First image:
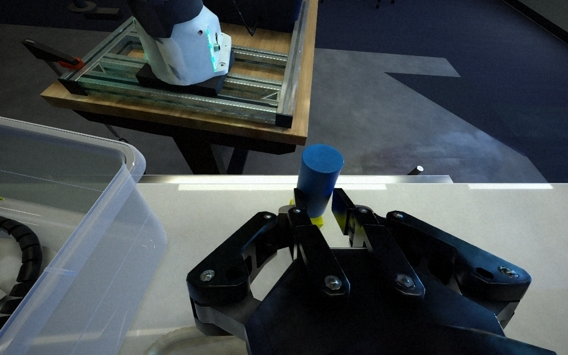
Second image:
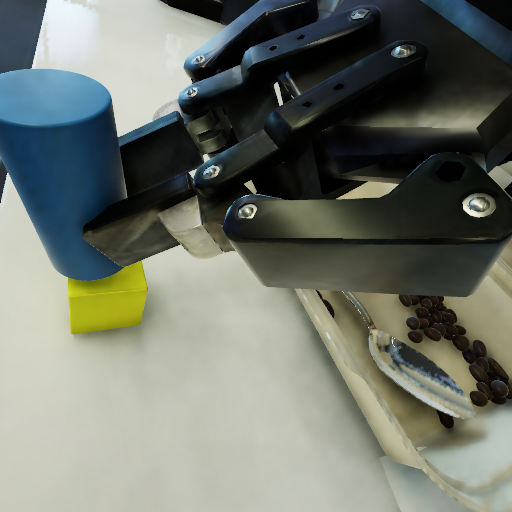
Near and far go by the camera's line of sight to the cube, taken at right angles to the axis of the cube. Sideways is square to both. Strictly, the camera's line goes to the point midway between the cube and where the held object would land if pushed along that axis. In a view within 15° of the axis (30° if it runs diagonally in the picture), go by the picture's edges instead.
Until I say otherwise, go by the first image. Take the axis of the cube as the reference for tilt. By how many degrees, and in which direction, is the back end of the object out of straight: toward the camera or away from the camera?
7.9°, away from the camera
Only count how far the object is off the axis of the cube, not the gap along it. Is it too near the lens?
No
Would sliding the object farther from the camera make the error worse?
Yes
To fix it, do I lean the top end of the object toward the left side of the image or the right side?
Right side
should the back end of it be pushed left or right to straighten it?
right
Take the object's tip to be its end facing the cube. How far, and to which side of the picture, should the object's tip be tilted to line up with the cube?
6.4° to the left
